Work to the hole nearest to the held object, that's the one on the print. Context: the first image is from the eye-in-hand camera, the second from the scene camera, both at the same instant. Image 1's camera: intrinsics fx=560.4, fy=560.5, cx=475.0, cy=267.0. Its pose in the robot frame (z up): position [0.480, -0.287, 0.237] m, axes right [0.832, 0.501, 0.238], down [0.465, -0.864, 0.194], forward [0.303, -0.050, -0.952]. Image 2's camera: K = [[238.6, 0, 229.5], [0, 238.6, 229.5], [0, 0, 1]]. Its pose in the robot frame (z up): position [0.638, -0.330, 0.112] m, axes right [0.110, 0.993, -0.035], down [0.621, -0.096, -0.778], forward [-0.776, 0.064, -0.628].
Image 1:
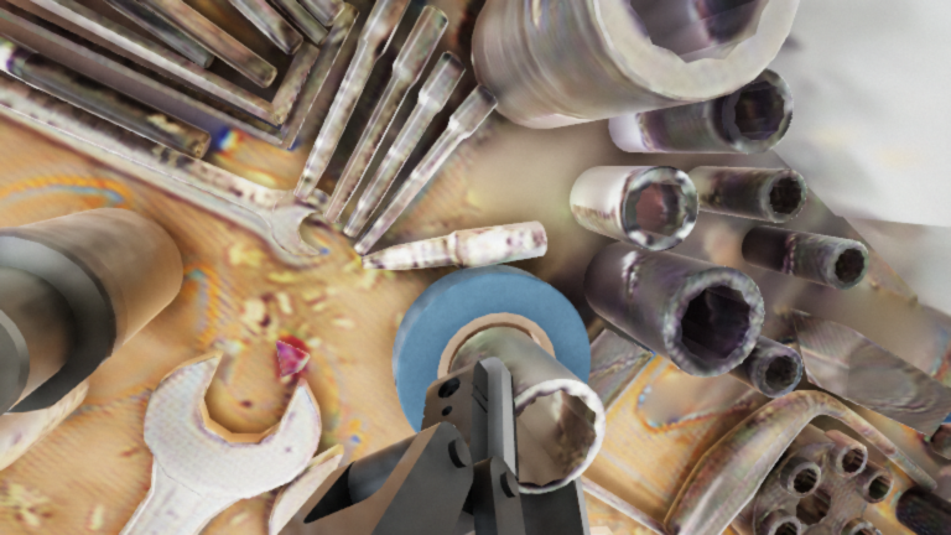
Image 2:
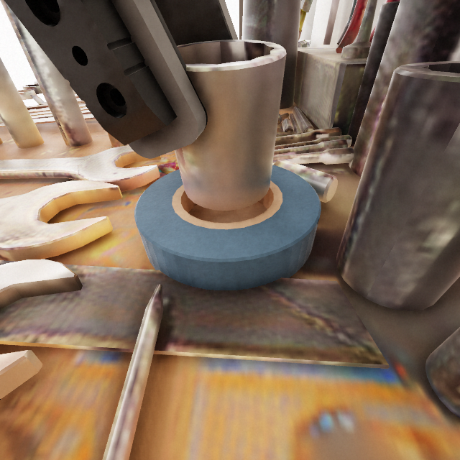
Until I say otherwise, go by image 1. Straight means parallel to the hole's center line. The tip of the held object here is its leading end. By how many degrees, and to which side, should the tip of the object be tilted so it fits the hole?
5° to the right
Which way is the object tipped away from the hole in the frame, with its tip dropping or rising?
rising
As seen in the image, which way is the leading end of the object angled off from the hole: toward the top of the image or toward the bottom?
top
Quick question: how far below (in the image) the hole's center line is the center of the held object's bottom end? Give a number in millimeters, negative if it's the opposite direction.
-1.7
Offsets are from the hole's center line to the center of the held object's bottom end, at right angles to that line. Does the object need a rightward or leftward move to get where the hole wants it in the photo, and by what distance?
Rightward, 2.0 mm
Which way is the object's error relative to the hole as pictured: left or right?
Left
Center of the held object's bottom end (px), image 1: (495, 372)
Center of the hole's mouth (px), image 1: (498, 372)
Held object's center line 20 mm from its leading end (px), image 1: (520, 401)
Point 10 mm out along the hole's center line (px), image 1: (506, 383)
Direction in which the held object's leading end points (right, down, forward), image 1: [-0.33, -0.27, 0.91]
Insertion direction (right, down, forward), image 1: [-0.24, -0.19, 0.95]
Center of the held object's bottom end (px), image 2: (227, 182)
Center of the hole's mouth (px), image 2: (227, 195)
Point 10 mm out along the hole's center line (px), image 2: (225, 170)
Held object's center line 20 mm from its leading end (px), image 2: (223, 129)
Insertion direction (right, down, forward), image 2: [0.03, 0.78, 0.63]
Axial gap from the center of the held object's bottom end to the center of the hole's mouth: 4.0 mm
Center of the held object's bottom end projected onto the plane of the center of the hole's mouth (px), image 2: (227, 191)
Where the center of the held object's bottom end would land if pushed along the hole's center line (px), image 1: (492, 367)
